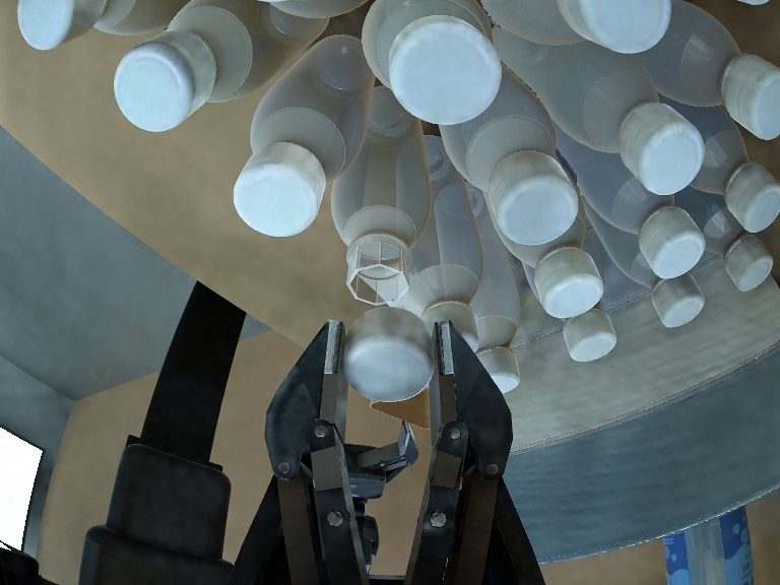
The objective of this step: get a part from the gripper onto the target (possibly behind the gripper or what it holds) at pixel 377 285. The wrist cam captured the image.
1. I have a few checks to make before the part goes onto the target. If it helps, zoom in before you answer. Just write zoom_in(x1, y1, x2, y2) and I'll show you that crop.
zoom_in(260, 210, 490, 440)
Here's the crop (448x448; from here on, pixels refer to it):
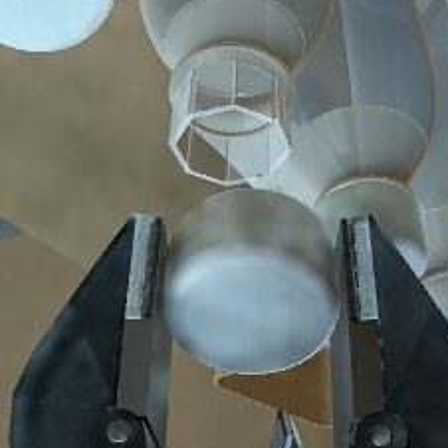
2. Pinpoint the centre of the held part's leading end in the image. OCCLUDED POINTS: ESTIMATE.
(251, 256)
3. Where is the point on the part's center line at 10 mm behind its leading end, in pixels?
(251, 289)
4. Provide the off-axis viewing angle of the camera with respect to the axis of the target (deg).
49
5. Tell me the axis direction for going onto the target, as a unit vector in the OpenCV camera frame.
[0.01, -0.76, 0.65]
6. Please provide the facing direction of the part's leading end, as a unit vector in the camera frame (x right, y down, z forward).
[0.01, -0.50, 0.87]
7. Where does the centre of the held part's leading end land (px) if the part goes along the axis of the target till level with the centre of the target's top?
(253, 148)
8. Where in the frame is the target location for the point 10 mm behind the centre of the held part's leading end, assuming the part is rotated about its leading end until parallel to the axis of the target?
(251, 300)
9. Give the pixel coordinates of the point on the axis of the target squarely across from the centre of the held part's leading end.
(225, 255)
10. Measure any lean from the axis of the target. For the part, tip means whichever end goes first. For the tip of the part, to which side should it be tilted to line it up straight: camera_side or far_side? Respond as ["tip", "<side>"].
["tip", "camera_side"]
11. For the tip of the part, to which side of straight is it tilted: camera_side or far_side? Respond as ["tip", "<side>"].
["tip", "far_side"]
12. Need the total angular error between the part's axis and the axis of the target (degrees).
19
